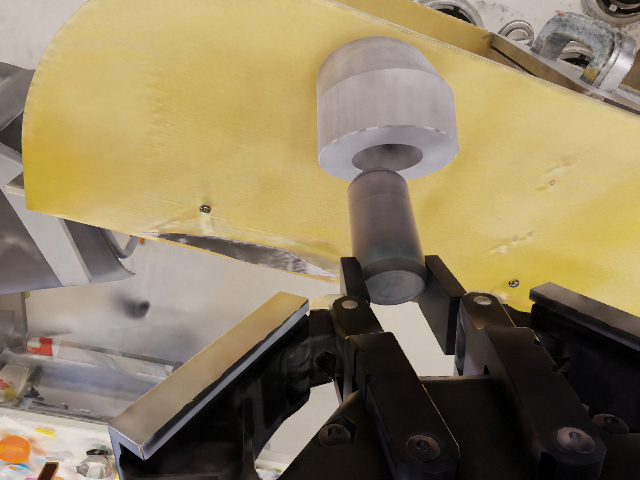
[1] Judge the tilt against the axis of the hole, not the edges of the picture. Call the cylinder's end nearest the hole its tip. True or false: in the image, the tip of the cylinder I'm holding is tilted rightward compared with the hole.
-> False
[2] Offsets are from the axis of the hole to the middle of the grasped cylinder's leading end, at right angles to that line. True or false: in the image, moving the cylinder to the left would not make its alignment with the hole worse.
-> False
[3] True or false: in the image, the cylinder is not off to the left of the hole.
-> False
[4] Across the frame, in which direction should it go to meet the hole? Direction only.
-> right
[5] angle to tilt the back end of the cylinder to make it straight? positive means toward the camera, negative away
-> -27°
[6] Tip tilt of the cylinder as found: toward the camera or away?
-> As found, the tip is tilted 27° away from the camera.
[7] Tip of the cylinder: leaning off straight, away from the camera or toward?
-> Away
